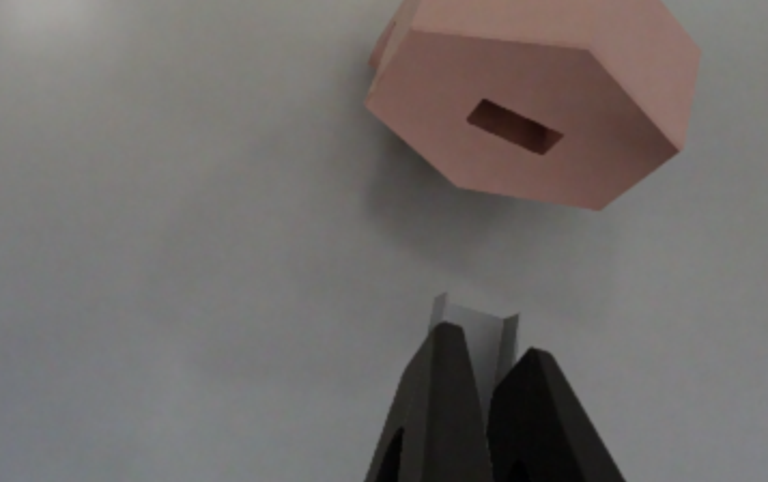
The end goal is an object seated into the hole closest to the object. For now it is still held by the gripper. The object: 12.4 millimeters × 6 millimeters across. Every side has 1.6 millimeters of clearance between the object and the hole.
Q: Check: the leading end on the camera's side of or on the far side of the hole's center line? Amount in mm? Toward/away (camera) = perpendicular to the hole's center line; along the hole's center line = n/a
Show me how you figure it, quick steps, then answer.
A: Leading end at x=477, y=306, hole at x=513, y=128
Gap along the axis ≈ 35.7 mm
Pushed straight in, it lands at x=530, y=115
Its miss has a component of 16.5 px towards the camera
Scale that way ≈ 3.14 px/mm
Offset = 16.5 / 3.14 = 5.3 mm
=> 5.3 mm to the camera's side

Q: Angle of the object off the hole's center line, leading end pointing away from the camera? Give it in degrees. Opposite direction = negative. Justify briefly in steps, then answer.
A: If it were straight, the object would be seen about 68° from end-on
It's seen about 75° from end-on
Its tail end leans 75 - 68 = 7° away from the camera, so its leading end points towards the camera
=> -7

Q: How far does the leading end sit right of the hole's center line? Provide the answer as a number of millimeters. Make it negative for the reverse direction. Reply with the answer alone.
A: 2.3

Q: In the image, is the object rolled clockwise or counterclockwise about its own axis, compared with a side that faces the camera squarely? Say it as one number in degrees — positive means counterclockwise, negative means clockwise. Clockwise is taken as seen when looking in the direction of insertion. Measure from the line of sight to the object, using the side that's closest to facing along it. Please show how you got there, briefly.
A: Across its leading end, its midline runs from x=439, y=295 to x=514, y=317
Square to the camera, that would run from x=436, y=298 to x=518, y=313
So it's rolled about 21° clockwise
=> -21

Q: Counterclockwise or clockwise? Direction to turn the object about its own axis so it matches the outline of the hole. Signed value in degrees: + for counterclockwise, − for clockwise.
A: 3

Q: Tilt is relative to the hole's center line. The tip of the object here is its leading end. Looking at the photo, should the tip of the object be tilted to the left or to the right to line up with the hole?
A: To the right.

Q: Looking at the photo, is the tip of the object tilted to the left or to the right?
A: To the left.

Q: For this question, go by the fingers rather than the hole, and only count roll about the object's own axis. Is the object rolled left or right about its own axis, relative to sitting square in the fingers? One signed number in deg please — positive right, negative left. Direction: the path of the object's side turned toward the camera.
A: 2
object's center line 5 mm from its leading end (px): x=471, y=338
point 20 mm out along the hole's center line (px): x=484, y=226
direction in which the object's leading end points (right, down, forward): [0.20, -0.89, 0.42]
